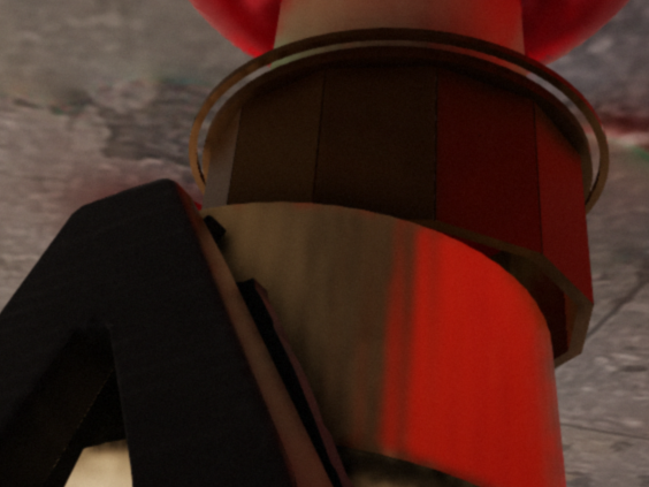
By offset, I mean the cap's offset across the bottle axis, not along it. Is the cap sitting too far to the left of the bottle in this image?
Yes
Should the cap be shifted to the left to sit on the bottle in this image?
No
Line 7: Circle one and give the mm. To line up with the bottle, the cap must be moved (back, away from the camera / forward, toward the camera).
Back, away from the camera, 0.9 mm
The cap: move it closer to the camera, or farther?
Farther
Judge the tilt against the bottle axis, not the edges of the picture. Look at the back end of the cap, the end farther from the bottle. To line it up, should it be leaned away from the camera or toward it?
Away
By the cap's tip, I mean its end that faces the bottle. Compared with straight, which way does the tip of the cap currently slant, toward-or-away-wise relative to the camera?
Away from the camera
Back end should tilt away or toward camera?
away
